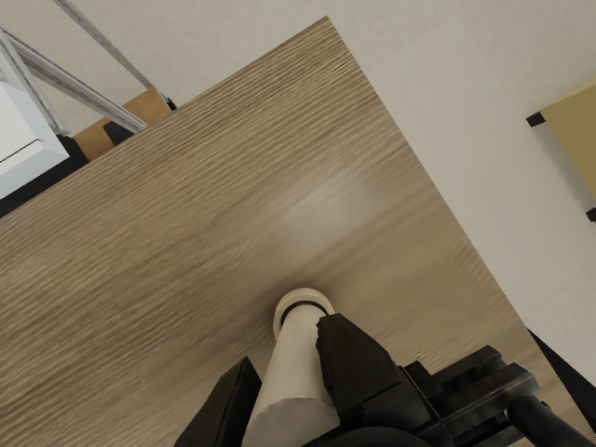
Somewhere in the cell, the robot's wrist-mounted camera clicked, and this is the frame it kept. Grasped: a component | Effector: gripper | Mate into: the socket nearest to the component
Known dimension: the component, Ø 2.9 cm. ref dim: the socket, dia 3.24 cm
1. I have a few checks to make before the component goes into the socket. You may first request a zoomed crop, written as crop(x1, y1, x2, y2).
crop(170, 177, 440, 447)
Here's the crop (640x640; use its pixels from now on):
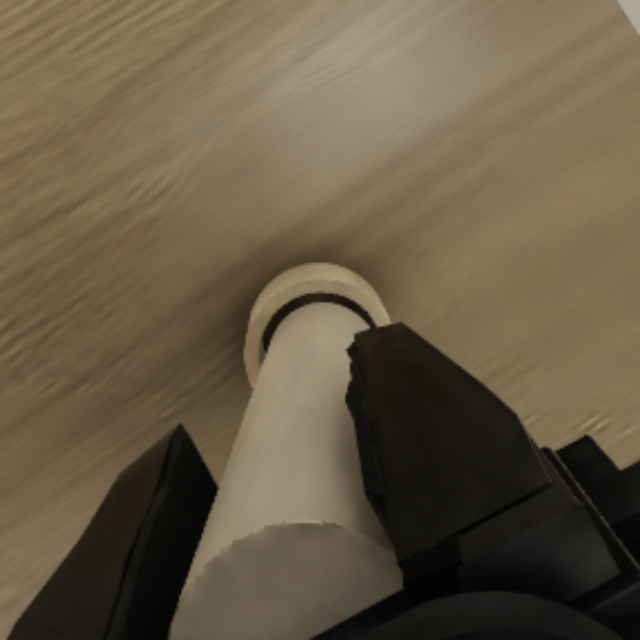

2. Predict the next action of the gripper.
Swing the component's rear end 4° right and 7° to the far side, pivoting on its leading end. Then push it straight in.
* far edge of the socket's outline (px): x=329, y=415
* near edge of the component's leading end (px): x=316, y=302
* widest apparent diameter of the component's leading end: 117 px
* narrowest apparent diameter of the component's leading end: 111 px
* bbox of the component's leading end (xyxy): [268, 302, 380, 418]
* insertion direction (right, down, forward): [-0.03, 0.00, 1.00]
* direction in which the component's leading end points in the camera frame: [0.05, 0.10, 0.99]
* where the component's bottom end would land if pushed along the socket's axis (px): x=323, y=353
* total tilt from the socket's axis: 8°
